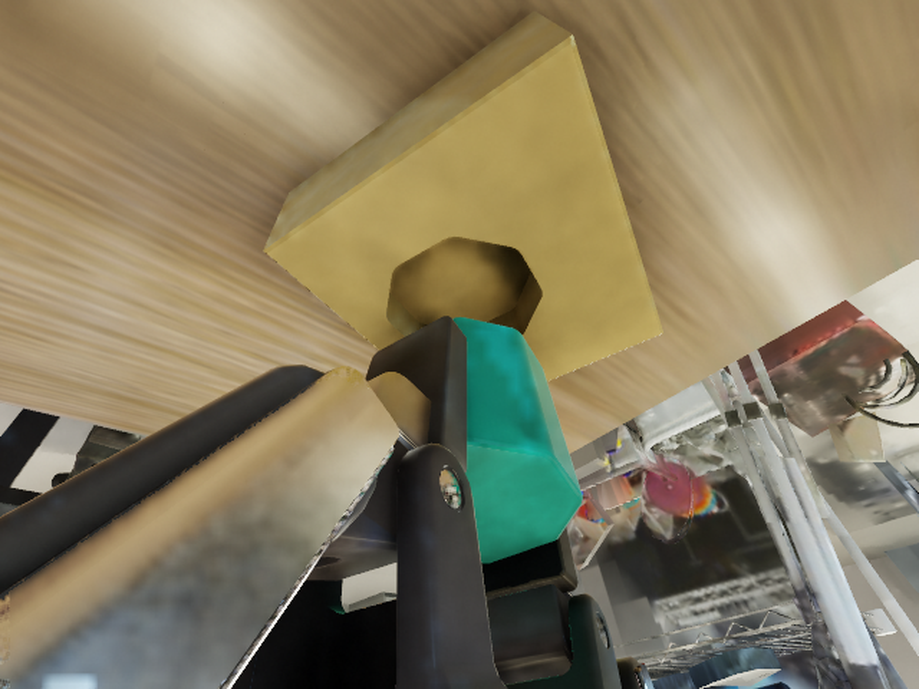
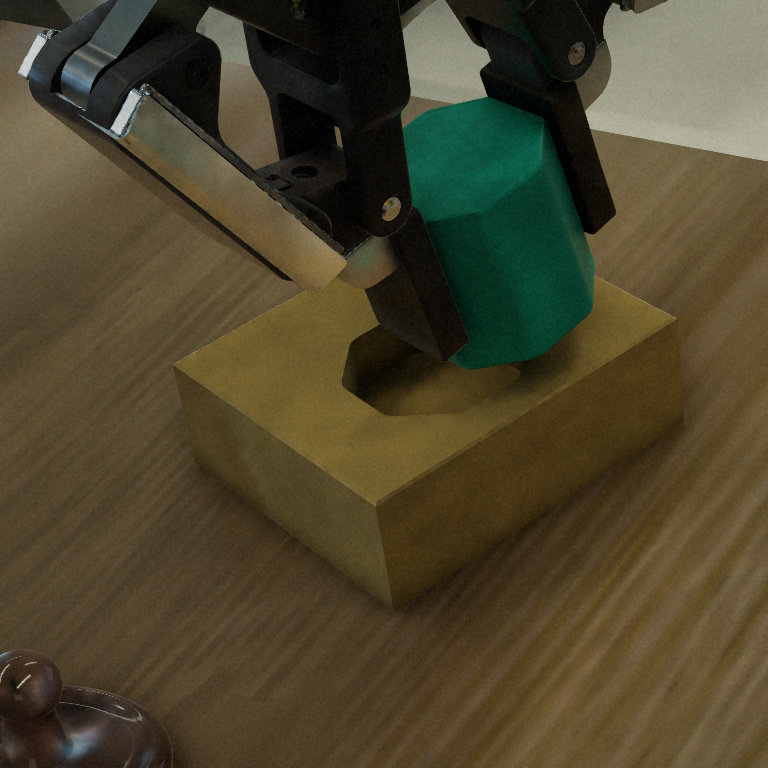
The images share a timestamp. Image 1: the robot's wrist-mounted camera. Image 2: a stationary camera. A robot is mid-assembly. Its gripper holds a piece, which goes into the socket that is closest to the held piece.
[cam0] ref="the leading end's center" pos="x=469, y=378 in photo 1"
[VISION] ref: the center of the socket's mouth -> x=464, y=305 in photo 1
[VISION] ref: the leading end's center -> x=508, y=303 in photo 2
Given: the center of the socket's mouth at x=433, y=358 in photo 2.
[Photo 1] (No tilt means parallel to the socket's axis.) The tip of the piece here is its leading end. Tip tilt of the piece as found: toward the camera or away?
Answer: As found, the tip is tilted 12° away from the camera.

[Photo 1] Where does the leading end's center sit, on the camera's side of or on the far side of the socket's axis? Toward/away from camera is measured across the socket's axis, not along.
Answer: far side

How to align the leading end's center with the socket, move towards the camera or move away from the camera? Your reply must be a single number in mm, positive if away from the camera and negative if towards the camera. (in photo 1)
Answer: -17.3

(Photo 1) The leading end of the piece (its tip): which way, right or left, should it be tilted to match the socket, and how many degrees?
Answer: Left, 3°

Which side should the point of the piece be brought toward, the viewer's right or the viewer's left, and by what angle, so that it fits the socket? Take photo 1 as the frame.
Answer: The viewer's left, 3°

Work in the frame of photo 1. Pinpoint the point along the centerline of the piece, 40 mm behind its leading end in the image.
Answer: x=476, y=514

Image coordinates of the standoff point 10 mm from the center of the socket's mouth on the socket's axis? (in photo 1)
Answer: x=468, y=332

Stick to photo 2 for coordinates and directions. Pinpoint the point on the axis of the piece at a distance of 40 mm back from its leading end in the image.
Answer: x=453, y=157

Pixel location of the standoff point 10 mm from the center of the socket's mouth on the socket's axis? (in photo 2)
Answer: x=428, y=320

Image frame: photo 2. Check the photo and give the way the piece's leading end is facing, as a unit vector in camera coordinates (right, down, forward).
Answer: [0.31, 0.70, 0.65]

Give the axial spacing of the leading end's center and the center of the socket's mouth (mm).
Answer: 10.0 mm

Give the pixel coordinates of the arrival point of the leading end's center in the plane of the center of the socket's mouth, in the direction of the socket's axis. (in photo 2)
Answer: x=513, y=342

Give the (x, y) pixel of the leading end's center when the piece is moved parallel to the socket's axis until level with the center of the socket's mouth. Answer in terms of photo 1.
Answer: x=465, y=351

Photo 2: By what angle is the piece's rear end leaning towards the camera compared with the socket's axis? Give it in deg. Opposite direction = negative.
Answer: 6

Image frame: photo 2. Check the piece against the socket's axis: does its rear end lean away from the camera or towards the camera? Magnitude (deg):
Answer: towards, 6°
